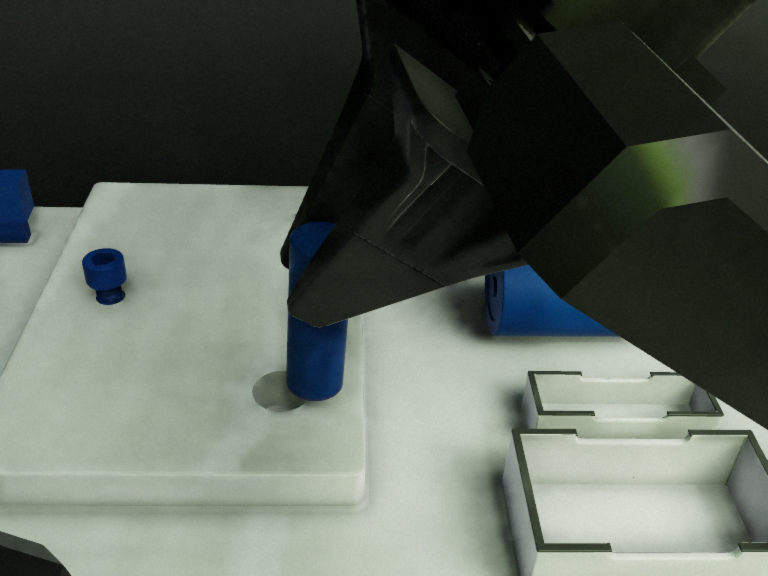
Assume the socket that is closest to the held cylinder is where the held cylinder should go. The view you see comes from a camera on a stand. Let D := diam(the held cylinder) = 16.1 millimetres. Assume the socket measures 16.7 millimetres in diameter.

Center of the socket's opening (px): [282, 390]
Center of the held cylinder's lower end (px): [314, 382]
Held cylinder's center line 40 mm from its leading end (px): [320, 268]
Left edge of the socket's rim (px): [252, 391]
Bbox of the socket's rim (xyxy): [252, 370, 311, 410]
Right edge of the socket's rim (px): [311, 389]
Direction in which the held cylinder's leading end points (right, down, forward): [-0.09, 0.80, 0.60]
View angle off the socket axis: 47°
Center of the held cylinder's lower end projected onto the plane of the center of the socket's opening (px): [314, 393]
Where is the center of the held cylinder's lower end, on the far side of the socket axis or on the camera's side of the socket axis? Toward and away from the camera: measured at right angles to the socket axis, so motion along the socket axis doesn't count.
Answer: Camera's side
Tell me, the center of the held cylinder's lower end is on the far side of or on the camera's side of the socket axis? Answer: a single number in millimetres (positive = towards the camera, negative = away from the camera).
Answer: 2.1
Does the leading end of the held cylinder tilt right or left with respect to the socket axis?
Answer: Left
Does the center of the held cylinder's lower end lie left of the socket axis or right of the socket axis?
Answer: Right
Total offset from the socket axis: 9.5 mm
